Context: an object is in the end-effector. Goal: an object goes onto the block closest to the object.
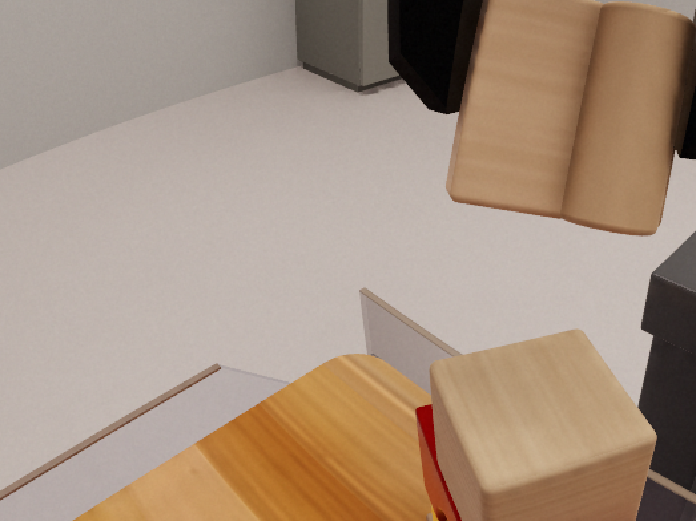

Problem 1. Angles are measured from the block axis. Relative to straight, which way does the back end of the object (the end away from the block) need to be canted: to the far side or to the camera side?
Camera side
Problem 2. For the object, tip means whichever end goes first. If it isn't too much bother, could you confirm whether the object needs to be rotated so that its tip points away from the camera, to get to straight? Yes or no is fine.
Yes
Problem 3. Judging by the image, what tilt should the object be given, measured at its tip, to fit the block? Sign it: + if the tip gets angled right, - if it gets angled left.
4.9°
